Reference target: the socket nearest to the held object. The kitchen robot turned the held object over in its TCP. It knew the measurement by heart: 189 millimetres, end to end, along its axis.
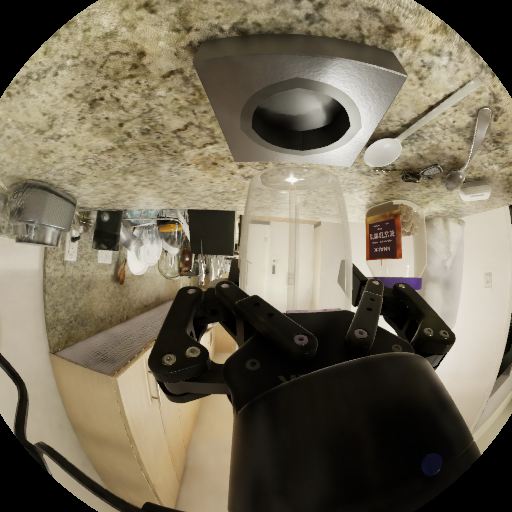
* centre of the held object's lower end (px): (294, 177)
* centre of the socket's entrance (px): (301, 124)
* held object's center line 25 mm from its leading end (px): (295, 209)
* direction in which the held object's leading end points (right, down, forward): [0.00, -1.00, -0.09]
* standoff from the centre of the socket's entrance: 42 mm
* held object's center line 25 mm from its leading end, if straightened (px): (294, 208)
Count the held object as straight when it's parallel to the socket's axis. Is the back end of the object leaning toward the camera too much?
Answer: No
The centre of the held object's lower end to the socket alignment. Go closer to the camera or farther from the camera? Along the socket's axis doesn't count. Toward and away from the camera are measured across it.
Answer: closer
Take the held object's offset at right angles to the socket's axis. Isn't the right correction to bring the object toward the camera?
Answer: Yes
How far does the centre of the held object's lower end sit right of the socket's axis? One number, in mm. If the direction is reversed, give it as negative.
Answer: -6
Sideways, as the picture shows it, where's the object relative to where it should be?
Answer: Too far left
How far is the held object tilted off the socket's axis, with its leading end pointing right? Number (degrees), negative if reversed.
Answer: -0.7
